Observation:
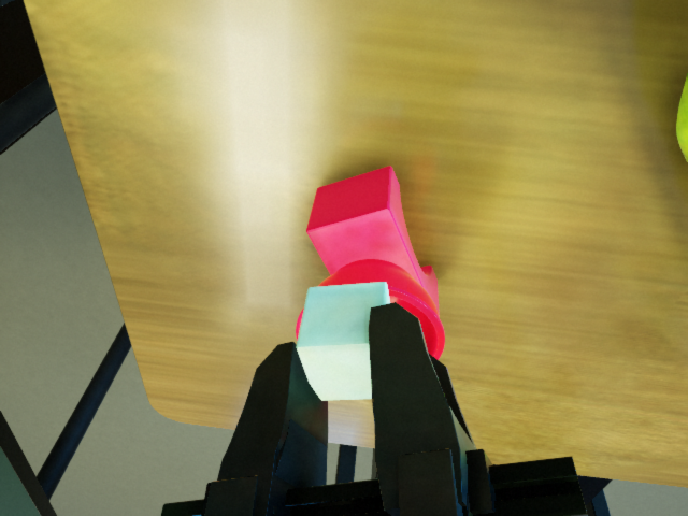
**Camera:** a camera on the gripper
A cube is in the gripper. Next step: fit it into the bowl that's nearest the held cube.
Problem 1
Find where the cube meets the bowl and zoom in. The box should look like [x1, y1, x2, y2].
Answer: [210, 70, 540, 400]
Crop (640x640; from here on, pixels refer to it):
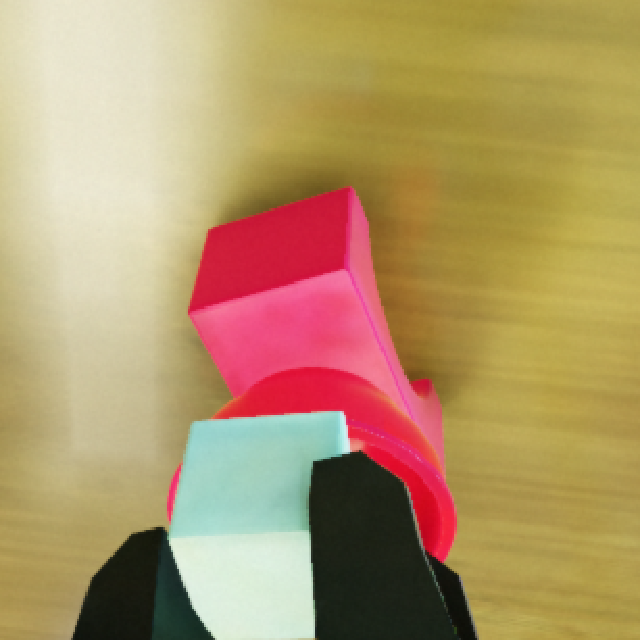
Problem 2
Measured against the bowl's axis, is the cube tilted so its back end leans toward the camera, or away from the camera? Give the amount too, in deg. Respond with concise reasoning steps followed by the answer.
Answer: Leading end at (279, 468)
20 mm back along its center line: (269, 572)
If it were straight, that would be at (266, 573)
The difference has a component of 1.1 px toward the camera
At about 4.49 px/mm, that's 1.1 / 4.49 = 0.2 mm
Its back end leans asin(0.2 / 20) = 1° that way, so its leading end points away from the camera
So: Toward, 1°
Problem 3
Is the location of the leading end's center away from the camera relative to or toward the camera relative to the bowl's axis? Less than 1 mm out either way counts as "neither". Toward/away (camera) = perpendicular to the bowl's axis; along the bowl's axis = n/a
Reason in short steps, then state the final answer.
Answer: Leading end at (279, 468), bowl at (309, 525)
Gap along the axis ≈ 0.8 mm
Pushed straight in, it lands at (279, 465)
Its miss has a component of 57.2 px toward the camera
Scale that way ≈ 4.24 px/mm
Offset = 57.2 / 4.24 = 13.5 mm
So: Toward
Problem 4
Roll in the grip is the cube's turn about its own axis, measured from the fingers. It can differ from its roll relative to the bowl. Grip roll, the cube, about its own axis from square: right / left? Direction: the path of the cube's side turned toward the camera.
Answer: Right
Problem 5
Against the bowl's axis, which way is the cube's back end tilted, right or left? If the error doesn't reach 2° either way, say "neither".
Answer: neither
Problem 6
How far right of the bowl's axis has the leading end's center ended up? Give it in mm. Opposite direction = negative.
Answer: -5.6
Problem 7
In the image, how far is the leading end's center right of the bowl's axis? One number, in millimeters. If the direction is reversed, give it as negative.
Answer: -5.6
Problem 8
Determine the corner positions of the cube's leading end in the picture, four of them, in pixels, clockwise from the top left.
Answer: (190, 417), (343, 406), (363, 516), (222, 524)
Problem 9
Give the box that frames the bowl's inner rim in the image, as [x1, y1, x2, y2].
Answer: [180, 432, 441, 604]
